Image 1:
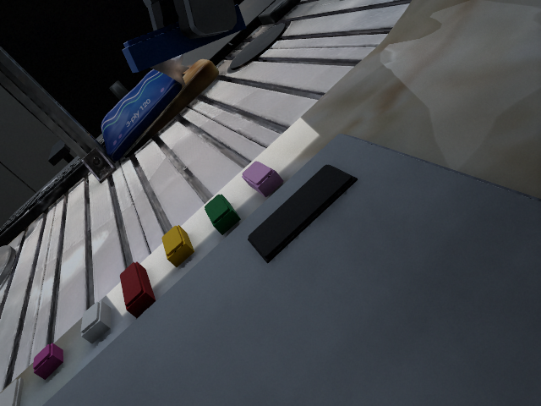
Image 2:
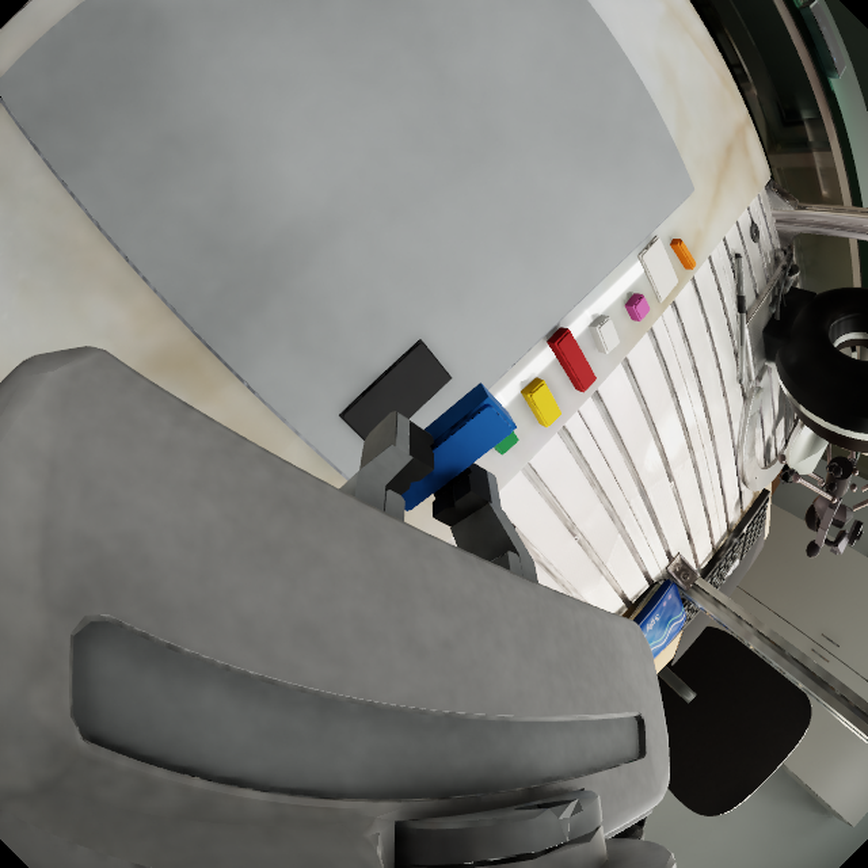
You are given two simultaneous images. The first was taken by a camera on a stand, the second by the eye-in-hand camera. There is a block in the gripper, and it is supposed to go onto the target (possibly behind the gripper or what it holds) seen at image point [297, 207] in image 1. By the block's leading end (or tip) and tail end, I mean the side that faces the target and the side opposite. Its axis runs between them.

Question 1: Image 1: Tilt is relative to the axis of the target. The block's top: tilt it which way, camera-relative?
Toward the camera.
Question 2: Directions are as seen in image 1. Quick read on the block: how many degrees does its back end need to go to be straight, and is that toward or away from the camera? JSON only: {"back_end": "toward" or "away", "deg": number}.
{"back_end": "toward", "deg": 5}
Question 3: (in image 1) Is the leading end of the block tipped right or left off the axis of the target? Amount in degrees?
left, 18°
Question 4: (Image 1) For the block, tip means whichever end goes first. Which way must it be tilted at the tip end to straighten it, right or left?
right
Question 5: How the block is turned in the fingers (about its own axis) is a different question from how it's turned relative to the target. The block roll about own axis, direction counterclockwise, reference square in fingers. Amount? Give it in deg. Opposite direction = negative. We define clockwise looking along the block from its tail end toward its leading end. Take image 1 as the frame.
-8
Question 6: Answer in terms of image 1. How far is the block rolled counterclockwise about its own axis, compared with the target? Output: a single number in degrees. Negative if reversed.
6
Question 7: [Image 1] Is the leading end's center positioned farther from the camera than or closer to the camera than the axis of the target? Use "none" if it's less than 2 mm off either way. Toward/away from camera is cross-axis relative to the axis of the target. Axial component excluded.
closer
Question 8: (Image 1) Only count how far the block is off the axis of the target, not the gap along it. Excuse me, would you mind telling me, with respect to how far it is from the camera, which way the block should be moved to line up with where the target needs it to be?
Farther from the camera
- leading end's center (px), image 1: (189, 50)
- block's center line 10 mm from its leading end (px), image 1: (179, 26)
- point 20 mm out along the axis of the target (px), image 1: (276, 182)
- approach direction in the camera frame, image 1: [0.58, 0.67, 0.46]
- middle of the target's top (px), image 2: (398, 396)
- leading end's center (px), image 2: (440, 442)
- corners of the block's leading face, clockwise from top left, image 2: (373, 471), (480, 382), (508, 412), (404, 494)
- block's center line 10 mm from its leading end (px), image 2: (445, 460)
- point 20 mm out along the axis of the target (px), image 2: (409, 406)
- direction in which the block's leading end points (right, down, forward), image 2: [-0.15, -0.55, 0.82]
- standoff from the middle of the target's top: 99.8 mm
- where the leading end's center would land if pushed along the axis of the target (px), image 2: (371, 380)
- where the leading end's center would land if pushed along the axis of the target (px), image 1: (318, 212)
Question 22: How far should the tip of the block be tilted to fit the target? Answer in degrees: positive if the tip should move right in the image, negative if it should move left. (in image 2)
-12°
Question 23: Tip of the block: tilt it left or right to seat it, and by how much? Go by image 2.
Left by 12°
